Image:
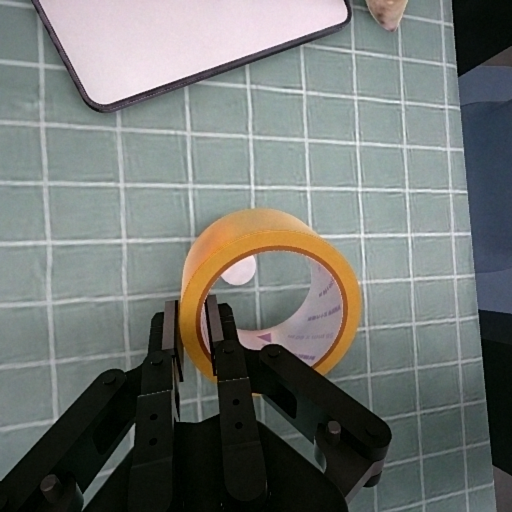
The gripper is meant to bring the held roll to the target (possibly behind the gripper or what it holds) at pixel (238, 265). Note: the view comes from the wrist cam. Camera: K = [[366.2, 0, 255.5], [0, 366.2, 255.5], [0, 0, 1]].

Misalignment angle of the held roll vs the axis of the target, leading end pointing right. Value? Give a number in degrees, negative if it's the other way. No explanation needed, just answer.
7
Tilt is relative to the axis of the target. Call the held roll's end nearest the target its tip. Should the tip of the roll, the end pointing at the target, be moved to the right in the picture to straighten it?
No
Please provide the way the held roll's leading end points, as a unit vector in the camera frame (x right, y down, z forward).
[-0.16, -0.31, 0.94]
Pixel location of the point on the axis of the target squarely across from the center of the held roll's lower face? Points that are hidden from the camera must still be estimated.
[250, 265]
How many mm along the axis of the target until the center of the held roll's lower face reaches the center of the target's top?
Can't tell exactly from nearly end-on: probably 11 to 39 mm. A look from the side would settle it.
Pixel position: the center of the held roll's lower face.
[256, 280]
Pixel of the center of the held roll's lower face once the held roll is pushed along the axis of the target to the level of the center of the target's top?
[243, 278]
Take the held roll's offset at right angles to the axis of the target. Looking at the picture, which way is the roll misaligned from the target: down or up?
Down
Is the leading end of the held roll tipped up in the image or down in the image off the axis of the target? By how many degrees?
20° up
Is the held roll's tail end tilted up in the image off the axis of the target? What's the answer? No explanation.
no
